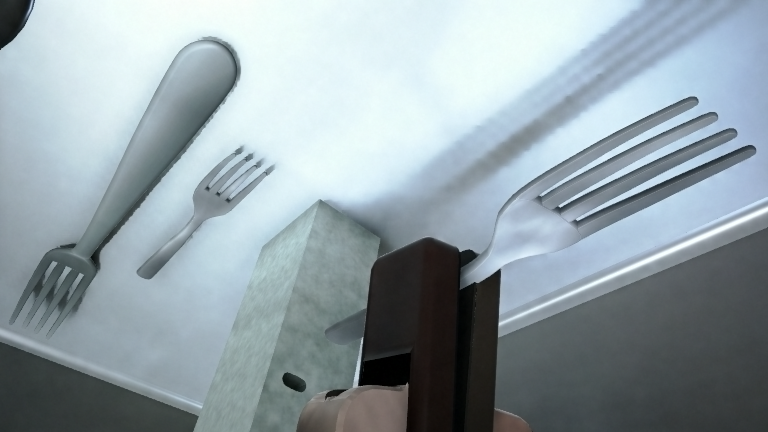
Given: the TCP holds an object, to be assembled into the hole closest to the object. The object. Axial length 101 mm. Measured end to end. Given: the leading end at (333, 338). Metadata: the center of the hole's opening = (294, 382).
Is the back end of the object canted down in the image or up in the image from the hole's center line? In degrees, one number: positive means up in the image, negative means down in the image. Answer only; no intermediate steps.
-1

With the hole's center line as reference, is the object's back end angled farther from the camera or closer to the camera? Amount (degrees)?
Closer, 10°

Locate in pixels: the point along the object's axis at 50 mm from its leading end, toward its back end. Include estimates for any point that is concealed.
(458, 274)

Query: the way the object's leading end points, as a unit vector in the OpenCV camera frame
[-0.53, 0.40, 0.74]

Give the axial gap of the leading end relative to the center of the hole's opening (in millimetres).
22.4 mm

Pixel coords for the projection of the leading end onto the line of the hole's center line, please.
(342, 358)

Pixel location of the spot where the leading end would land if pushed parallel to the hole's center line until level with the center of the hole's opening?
(286, 363)
